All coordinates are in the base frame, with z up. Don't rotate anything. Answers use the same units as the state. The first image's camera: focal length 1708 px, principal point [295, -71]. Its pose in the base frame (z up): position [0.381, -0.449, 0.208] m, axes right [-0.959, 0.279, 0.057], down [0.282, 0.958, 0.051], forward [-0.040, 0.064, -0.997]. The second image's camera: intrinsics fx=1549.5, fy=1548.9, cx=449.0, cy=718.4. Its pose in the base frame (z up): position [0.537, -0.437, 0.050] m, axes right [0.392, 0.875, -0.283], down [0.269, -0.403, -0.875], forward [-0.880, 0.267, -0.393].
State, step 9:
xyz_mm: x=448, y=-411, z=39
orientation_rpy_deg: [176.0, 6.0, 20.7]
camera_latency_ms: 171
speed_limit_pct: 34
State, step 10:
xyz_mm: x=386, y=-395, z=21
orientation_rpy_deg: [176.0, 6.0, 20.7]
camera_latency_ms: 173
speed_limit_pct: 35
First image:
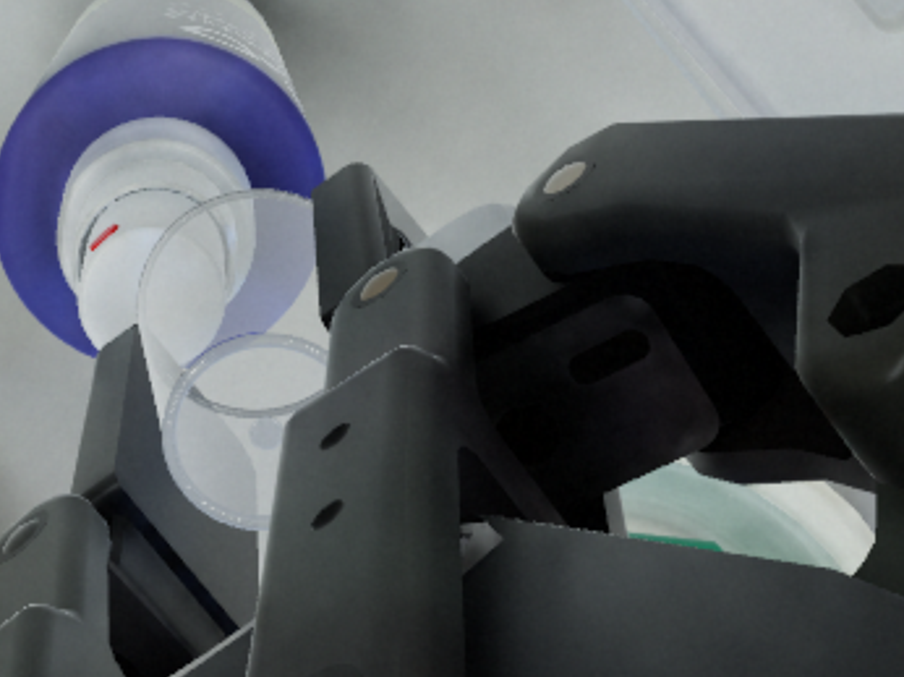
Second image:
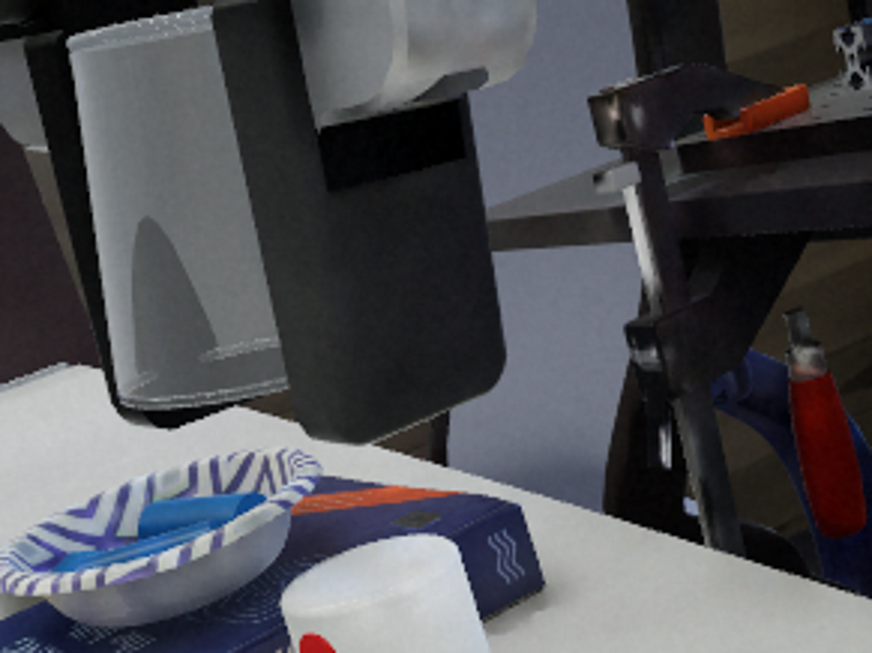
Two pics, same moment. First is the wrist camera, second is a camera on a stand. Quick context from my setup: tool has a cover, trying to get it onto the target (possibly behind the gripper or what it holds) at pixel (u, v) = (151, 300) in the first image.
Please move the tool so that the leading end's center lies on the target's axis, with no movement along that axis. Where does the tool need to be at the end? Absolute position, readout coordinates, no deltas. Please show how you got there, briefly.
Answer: Now at x=386, y=-395, z=21
Move by x=13, y=1, z=0
x: 386 + 13 = 399
y: -395 + 1 = -394
z: 21 + 0 = 21
So: x=399, y=-394, z=21
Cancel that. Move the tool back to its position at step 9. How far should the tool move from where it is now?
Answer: x=62, y=-16, z=18
